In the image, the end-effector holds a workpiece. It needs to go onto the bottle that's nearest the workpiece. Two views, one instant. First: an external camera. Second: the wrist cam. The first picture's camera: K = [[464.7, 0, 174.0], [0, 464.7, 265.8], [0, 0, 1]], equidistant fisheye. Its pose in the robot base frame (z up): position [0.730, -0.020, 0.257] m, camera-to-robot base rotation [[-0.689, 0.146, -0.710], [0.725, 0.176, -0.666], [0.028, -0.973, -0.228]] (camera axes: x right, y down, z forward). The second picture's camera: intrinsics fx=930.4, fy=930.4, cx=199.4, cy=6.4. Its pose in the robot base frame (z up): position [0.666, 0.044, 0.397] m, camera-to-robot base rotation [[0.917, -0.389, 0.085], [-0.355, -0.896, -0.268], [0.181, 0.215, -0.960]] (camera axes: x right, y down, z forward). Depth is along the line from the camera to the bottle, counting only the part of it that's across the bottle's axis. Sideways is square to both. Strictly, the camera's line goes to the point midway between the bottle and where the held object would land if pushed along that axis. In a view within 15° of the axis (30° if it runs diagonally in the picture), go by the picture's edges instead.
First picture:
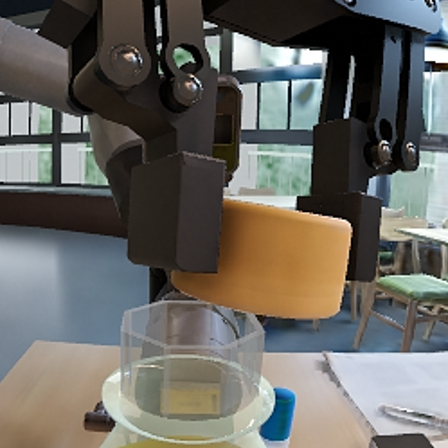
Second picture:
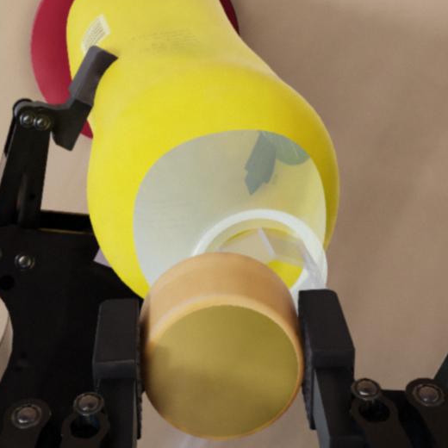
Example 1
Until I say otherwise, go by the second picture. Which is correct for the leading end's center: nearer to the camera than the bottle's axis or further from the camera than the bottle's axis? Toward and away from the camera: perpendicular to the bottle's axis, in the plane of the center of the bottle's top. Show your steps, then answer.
The second picture: leading end at [218, 322], bottle at [273, 310]
The first picture: leading end at [254, 295], bottle at [191, 321]
Let g be the gap along the axis, d the offset away from the second picture's camera, and s the offset to the right in the second picture
s ≈ -11.2 mm
In the second picture it looks -2.9 mm out along the axis: 0.56 g + 0.83 d + 0.04 s = -2.9
In the first picture it looks 5.2 mm out along the axis: 0.94 g + 0.22 d - 0.26 s = 5.2
Solving: g = 3.7 mm, d = -5.5 mm
So: nearer
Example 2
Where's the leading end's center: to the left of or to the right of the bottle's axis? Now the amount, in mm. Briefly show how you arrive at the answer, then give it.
Leading end at [218, 322], bottle at [273, 310]
Gap along the axis ≈ 3.8 mm
Pushed straight on, it lands at [214, 311]
Its miss has a component of 54.7 px to the left
Scale that way ≈ 4.89 px/mm
Offset = 54.7 / 4.89 = 11.2 mm
So: 11.2 mm left
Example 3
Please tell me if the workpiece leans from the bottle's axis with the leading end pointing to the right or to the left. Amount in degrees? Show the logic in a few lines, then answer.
Leading end at [218, 322]
10 mm back along its center line: [221, 351]
If it were straight, that would be at [228, 350]
The difference has a component of 7.2 px to the left
At about 5.3 px/mm, that's 7.2 / 5.3 = 1.4 mm
Its back end leans asin(1.4 / 10) = 8° that way, so its leading end points to the right
So: 8 degrees right
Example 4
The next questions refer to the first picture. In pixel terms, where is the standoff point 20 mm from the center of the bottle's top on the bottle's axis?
[195, 206]
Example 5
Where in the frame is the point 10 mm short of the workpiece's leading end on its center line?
[264, 241]
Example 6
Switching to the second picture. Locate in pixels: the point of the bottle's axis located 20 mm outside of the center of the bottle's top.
[301, 367]
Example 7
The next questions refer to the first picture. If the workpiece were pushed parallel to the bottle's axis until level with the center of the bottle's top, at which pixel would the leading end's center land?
[253, 314]
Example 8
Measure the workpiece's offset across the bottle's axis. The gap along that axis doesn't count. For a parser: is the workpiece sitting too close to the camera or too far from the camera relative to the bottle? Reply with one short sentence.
It is too far from the camera.
